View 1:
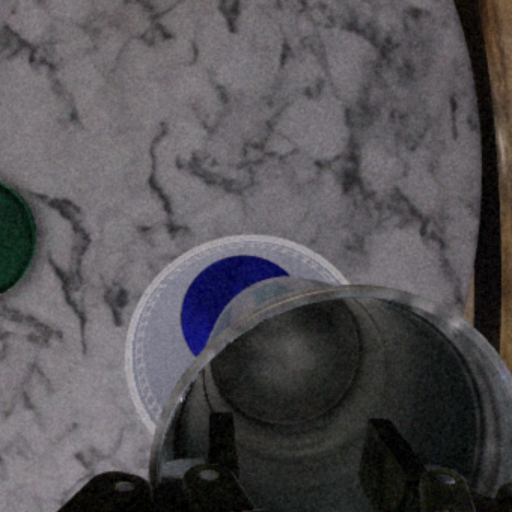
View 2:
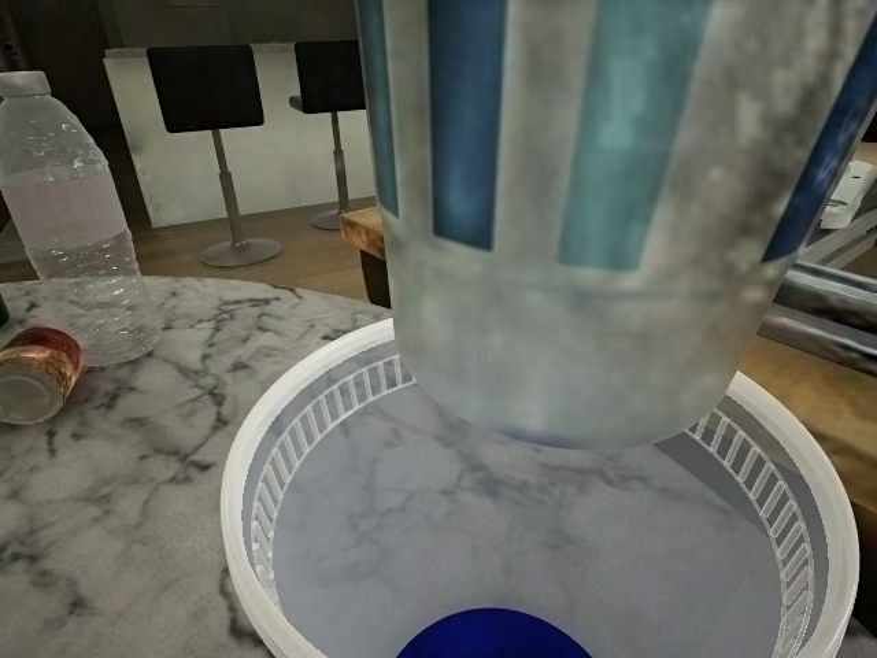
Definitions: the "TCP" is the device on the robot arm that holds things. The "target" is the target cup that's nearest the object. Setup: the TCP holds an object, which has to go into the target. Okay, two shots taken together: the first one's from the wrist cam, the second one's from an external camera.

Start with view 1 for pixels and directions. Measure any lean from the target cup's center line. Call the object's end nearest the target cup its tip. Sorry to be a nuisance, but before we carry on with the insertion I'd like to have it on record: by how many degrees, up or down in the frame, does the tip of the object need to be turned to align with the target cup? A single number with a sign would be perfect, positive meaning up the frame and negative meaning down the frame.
-3°
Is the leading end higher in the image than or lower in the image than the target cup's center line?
Higher
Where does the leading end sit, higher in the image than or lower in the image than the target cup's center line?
Higher
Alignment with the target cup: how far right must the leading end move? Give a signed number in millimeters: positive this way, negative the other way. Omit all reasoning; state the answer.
-15
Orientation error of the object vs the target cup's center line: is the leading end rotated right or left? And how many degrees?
2° left
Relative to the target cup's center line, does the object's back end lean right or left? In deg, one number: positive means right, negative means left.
+2
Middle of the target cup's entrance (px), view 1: (250, 363)
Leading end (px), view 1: (286, 352)
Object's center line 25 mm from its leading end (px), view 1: (294, 369)
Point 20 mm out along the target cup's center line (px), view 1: (252, 374)
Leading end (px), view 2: (549, 351)
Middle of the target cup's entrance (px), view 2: (517, 425)
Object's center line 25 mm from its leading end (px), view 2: (567, 245)
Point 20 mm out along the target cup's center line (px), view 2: (522, 341)
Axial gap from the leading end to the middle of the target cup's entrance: 9 mm
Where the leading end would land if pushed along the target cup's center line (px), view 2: (546, 384)
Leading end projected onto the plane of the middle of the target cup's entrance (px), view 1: (284, 347)
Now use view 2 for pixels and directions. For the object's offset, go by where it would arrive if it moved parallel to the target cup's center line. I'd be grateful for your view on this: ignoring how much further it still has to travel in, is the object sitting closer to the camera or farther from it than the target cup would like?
farther
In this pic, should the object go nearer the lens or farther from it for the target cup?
Nearer
